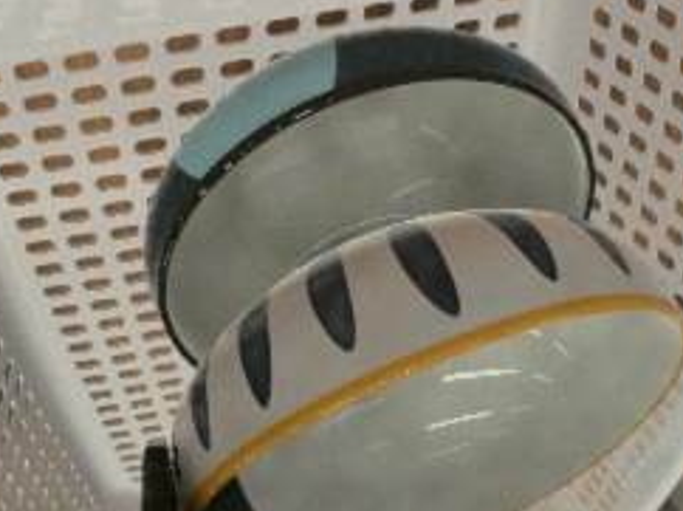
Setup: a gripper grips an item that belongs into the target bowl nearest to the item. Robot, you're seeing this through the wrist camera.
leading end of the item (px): (374, 287)
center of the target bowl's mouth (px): (392, 268)
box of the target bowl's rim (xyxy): [167, 81, 589, 399]
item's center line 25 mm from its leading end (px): (411, 370)
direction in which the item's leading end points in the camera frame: [-0.28, -0.56, 0.78]
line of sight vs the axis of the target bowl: 51°
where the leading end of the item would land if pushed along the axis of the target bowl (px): (370, 277)
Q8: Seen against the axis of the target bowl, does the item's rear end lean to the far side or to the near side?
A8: far side
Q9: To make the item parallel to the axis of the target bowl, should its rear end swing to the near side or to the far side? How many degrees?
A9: 4° to the near side
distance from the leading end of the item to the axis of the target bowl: 0.0061 m
